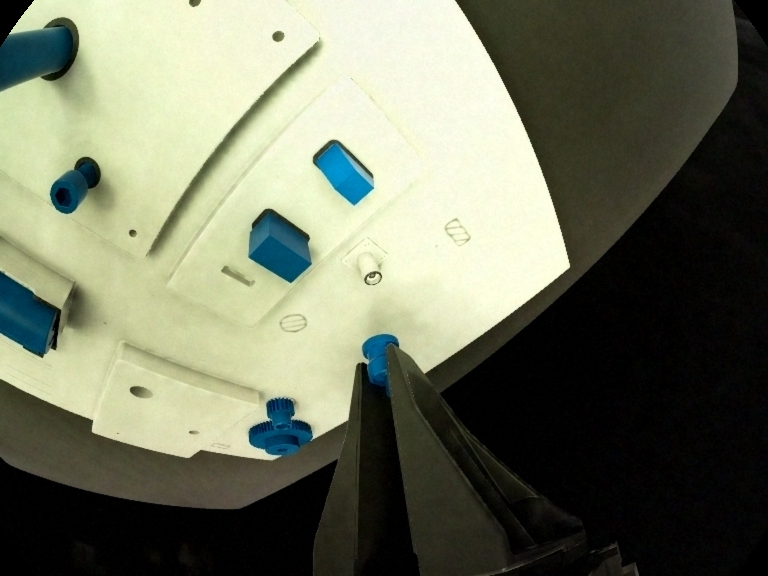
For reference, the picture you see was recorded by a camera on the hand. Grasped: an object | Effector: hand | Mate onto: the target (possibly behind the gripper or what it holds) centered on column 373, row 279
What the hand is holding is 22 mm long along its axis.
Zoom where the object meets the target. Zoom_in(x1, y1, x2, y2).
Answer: zoom_in(280, 230, 460, 410)
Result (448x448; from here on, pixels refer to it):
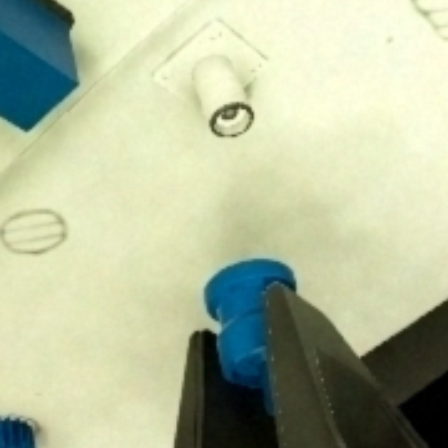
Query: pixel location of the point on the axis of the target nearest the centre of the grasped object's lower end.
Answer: [289, 261]
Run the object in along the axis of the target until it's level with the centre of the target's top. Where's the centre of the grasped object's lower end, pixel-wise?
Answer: [197, 142]
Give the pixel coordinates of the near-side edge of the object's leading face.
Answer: [237, 260]
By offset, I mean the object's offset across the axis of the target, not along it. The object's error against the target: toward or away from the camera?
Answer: Away
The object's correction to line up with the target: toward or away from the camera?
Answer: Toward
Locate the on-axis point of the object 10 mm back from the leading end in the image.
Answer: [261, 339]
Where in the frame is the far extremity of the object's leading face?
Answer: [257, 305]
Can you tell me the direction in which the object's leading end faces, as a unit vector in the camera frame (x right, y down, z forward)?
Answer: [-0.21, -0.73, 0.65]
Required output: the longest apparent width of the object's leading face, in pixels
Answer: 93 px
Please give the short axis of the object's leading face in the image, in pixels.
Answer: 48 px
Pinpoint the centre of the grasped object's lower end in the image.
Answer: [248, 284]
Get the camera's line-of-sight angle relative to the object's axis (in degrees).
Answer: 59 degrees
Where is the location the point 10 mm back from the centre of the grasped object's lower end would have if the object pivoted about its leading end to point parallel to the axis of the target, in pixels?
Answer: [267, 336]
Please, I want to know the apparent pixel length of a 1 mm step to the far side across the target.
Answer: 3.9
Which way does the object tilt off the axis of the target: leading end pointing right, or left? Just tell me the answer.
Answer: Right
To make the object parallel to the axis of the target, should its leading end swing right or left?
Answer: Left
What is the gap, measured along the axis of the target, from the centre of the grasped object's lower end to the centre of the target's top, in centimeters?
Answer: 3.26 cm
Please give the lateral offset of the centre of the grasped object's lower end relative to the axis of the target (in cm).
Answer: 0.75 cm
